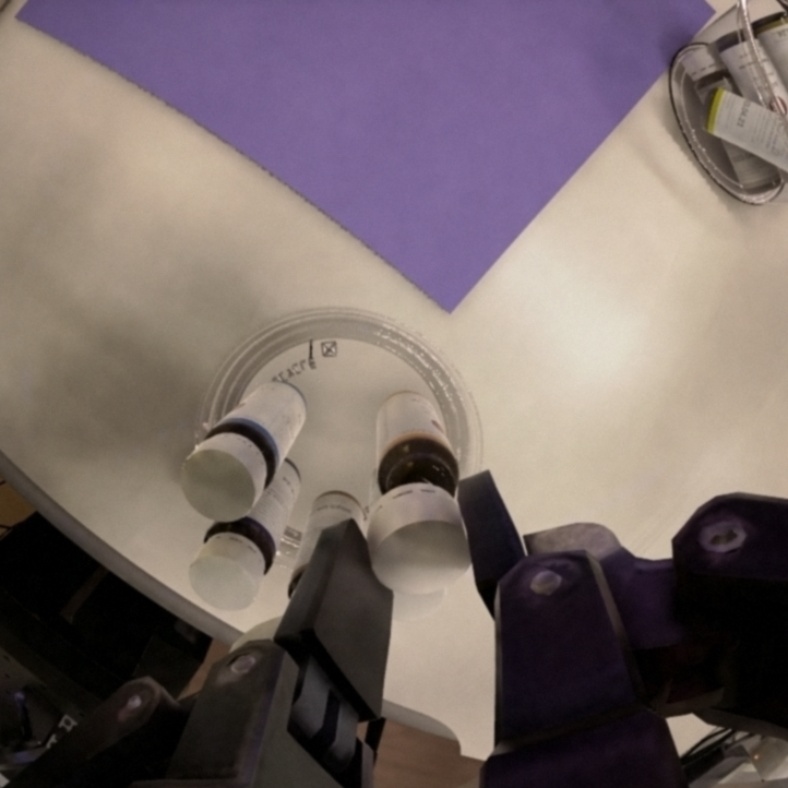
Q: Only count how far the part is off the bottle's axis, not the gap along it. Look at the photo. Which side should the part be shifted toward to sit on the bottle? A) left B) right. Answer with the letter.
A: B

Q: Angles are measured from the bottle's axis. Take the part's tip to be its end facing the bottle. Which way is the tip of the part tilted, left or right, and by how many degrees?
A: Left, 4 degrees

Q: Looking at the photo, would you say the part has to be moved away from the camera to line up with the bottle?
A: Yes

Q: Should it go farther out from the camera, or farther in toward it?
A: Farther out from the camera, 2.7 mm.

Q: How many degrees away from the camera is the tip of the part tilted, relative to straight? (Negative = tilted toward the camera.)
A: -9°

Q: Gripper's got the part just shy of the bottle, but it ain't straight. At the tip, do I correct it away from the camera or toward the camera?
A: Away
